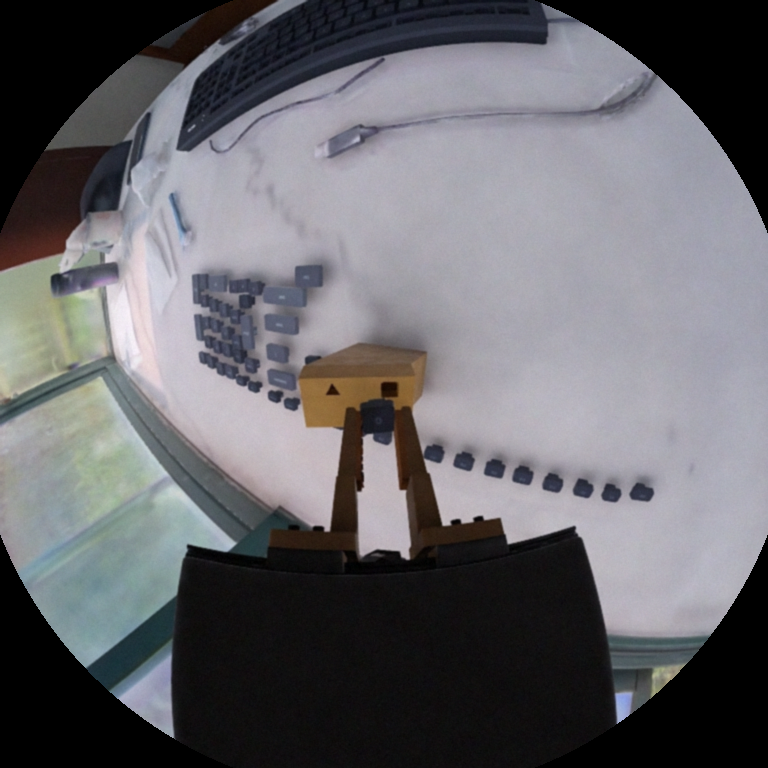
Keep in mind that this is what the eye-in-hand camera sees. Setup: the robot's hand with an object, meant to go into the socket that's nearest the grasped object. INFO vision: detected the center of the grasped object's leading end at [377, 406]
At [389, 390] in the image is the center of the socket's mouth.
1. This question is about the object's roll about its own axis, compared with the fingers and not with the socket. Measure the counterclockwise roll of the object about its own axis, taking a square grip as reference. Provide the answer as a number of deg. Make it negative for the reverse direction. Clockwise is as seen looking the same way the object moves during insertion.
7
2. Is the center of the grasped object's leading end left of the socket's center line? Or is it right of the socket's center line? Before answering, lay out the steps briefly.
Leading end at [377, 406], socket at [389, 390]
Gap along the axis ≈ 17.3 mm
Pushed straight in, it lands at [375, 388]
Its miss has a component of 14.0 px left
Scale that way ≈ 1.84 px/mm
Offset = 14.0 / 1.84 = 7.6 mm
Final answer: left
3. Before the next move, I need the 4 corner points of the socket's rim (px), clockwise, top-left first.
[381, 382], [399, 382], [398, 397], [381, 397]
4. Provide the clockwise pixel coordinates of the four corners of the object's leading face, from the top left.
[367, 399], [385, 397], [386, 412], [369, 414]
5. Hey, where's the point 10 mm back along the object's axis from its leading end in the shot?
[378, 418]
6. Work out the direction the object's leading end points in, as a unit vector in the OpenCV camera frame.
[-0.07, -0.49, 0.87]
